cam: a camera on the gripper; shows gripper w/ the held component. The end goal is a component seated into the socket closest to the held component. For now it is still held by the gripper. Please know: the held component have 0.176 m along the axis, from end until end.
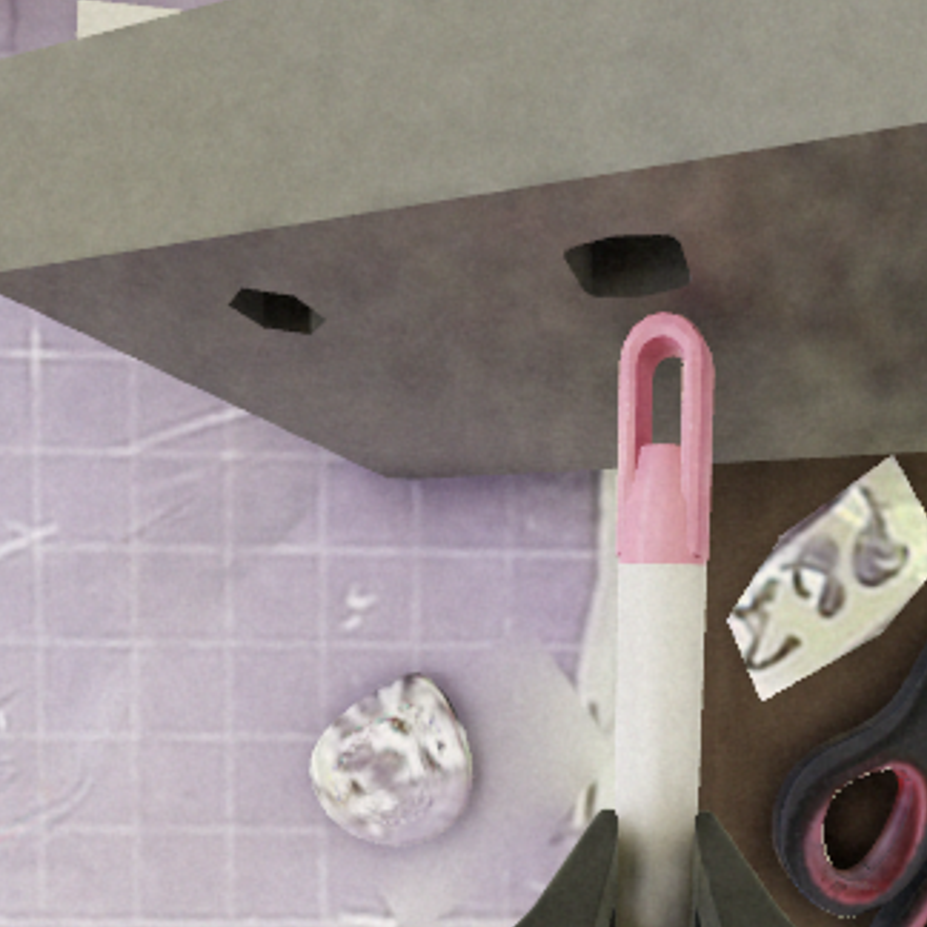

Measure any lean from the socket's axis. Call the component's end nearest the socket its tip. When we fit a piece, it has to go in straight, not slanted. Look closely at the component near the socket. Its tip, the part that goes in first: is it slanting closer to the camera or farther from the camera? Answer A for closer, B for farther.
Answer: A
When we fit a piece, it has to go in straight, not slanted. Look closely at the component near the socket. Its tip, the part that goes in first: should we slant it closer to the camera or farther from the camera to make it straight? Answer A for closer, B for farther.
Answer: B
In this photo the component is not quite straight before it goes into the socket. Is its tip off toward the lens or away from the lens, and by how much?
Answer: Toward the lens, 8°
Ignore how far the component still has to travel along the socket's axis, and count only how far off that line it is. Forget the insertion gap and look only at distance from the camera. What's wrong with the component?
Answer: Too far from the camera.
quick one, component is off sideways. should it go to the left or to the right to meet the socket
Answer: to the left
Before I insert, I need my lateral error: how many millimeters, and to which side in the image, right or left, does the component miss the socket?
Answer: 5 mm, right
